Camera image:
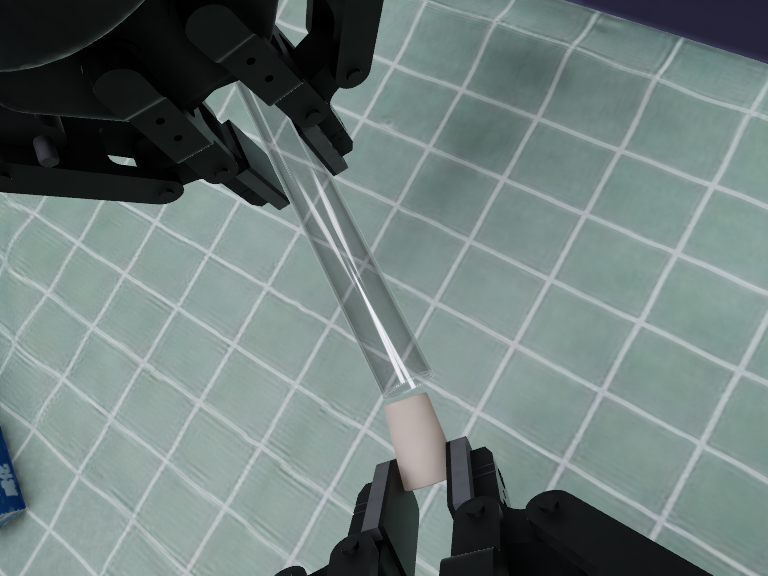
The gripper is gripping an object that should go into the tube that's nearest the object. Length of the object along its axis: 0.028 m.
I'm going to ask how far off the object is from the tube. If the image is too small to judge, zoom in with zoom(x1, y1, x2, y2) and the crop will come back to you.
zoom(310, 300, 490, 480)
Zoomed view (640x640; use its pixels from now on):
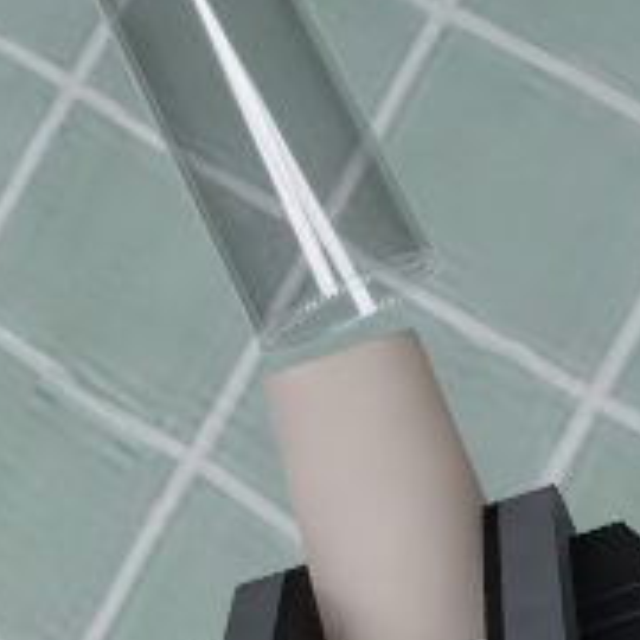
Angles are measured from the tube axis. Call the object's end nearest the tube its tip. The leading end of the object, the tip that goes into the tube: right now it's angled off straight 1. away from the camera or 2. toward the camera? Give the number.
2
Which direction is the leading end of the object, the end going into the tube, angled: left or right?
right
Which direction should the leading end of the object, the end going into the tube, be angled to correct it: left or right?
left
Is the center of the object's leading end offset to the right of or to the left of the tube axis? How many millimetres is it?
left, 3.1 mm
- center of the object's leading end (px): [337, 352]
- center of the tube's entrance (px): [353, 309]
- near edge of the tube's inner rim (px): [347, 295]
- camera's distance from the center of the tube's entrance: 20.5 cm
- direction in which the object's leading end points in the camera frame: [-0.31, -0.93, 0.21]
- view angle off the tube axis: 80.2°
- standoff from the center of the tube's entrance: 3.2 mm
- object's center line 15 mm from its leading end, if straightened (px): [409, 499]
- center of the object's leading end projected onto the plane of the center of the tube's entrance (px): [322, 321]
